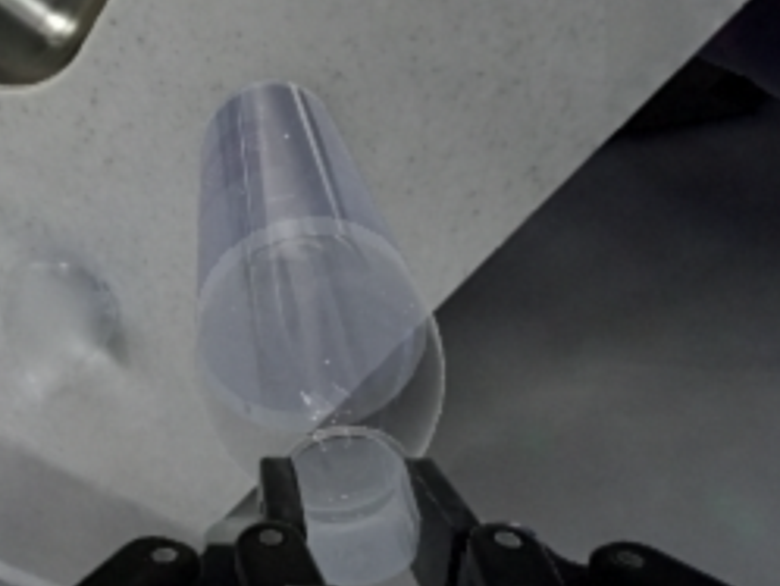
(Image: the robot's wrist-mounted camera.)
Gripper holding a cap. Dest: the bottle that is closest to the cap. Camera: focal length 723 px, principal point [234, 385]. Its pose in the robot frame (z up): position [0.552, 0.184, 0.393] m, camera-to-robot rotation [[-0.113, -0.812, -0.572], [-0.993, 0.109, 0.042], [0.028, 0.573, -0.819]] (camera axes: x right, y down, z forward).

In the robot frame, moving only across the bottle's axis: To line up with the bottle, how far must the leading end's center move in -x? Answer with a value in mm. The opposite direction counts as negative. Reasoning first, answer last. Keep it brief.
Move right ≈ -0.3 mm, along [0.13, -0.99, 0.00]
Move away from the camera ≈ 1.7 mm, along [-0.99, -0.13, 0.00]
x: -0.3 × 0.13 + 1.7 × -0.99 = -1.7 mm
Final answer: 1.7

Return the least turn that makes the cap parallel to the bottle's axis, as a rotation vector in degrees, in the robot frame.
[1, 1, 0]

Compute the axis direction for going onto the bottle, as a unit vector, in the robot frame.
[0.00, 0.00, -1.00]

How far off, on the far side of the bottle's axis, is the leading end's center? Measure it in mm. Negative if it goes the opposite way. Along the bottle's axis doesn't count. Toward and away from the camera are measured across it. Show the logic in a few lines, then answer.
Leading end at [344, 486], bottle at [343, 485]
Gap along the axis ≈ 1.9 mm
Pushed straight on, it lands at [343, 480]
Its miss has a component of 5.3 px toward the camera
Scale that way ≈ 3.1 px/mm
Offset = 5.3 / 3.1 = 1.7 mm
Final answer: -1.7

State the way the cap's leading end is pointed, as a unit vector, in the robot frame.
[0.02, -0.02, -1.00]

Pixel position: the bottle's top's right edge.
[413, 471]

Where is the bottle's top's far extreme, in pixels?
[353, 533]

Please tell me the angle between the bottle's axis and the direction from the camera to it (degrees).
44 degrees
